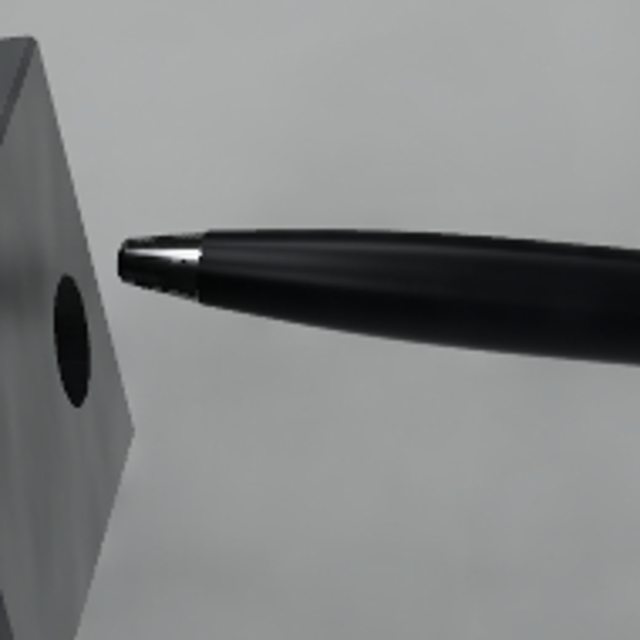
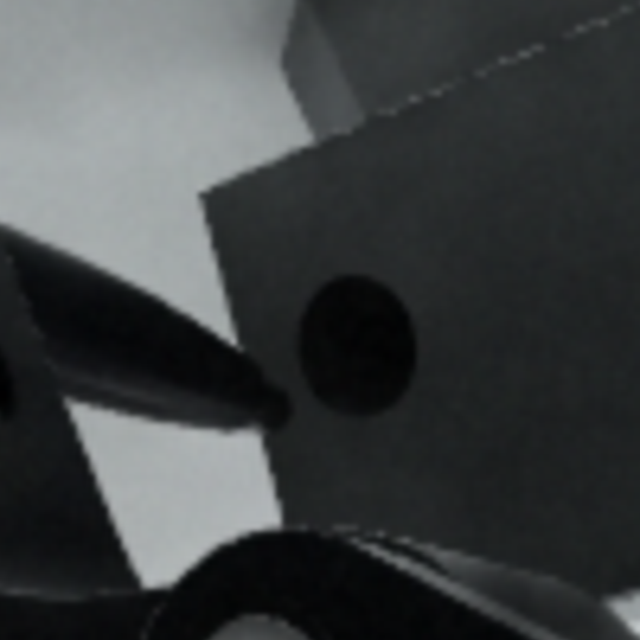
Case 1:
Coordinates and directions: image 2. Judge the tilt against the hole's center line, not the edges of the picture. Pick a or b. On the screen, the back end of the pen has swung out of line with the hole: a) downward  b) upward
b
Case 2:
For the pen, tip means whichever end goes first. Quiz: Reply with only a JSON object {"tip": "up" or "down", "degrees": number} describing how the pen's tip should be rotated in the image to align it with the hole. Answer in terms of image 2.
{"tip": "up", "degrees": 10}
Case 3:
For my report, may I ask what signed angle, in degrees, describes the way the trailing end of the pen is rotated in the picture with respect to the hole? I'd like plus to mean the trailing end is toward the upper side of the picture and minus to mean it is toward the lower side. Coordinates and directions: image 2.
+10°
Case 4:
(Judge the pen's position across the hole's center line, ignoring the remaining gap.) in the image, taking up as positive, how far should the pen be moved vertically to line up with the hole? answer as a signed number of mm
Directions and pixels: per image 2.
+5 mm
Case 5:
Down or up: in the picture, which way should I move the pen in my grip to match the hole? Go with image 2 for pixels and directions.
up
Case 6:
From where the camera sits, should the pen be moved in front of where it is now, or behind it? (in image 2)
in front
